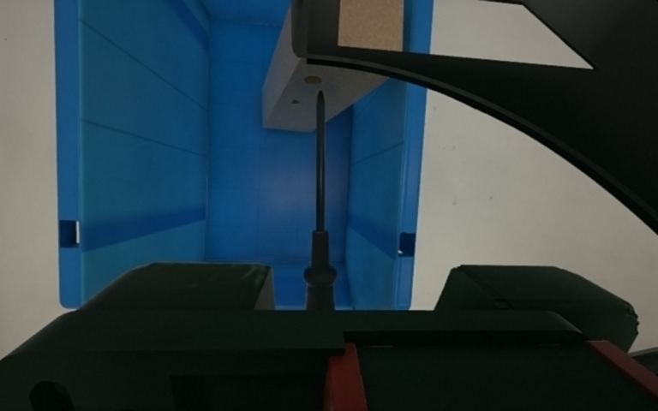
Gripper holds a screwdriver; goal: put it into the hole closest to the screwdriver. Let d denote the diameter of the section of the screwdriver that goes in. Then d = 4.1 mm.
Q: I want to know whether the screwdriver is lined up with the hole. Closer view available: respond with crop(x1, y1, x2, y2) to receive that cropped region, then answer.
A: crop(270, 50, 370, 150)
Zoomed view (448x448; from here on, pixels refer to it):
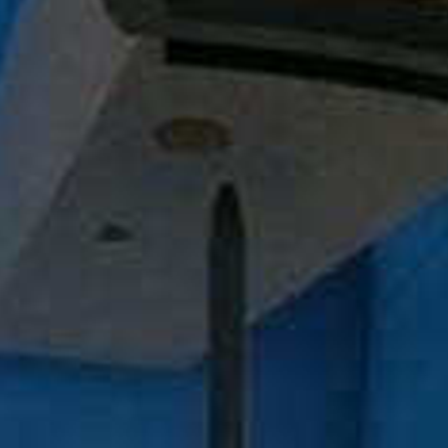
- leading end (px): [227, 183]
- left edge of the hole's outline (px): [150, 135]
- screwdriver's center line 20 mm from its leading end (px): [226, 384]
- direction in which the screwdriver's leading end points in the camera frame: [0.00, -1.00, -0.08]
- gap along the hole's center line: 4 mm
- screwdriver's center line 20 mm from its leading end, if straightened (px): [225, 384]
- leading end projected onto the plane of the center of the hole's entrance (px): [227, 144]
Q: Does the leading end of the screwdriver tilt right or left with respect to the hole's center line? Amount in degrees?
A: 0°
